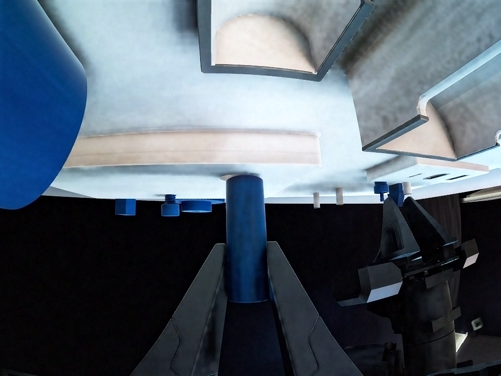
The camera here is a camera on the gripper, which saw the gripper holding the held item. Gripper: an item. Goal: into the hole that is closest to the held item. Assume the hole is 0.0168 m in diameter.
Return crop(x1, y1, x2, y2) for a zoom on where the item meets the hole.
crop(190, 160, 370, 340)
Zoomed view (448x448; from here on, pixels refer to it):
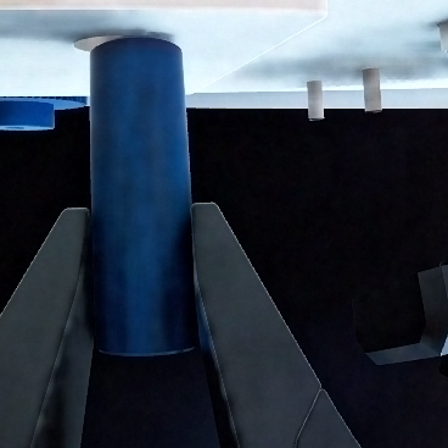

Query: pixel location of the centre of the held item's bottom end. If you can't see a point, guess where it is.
[135, 53]

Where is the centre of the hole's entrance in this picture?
[119, 45]

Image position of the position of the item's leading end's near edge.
[136, 34]

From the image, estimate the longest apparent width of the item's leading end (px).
93 px

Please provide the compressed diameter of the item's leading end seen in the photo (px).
34 px

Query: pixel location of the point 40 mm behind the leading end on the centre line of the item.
[144, 291]

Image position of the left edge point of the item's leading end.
[89, 54]

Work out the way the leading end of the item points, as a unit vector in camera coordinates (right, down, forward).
[-0.04, -0.94, 0.34]

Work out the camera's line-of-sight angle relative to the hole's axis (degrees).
79°

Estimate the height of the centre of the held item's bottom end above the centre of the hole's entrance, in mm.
2.4 mm

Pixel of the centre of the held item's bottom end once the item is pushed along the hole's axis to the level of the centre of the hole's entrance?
[135, 39]

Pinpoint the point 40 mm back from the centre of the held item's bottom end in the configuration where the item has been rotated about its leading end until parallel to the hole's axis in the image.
[142, 285]

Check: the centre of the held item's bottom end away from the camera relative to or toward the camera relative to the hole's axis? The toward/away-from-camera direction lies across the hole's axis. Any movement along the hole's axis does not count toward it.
toward

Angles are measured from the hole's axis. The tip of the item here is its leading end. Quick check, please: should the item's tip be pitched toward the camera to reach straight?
Yes

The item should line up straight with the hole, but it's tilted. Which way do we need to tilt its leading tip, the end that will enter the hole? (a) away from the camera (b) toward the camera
b
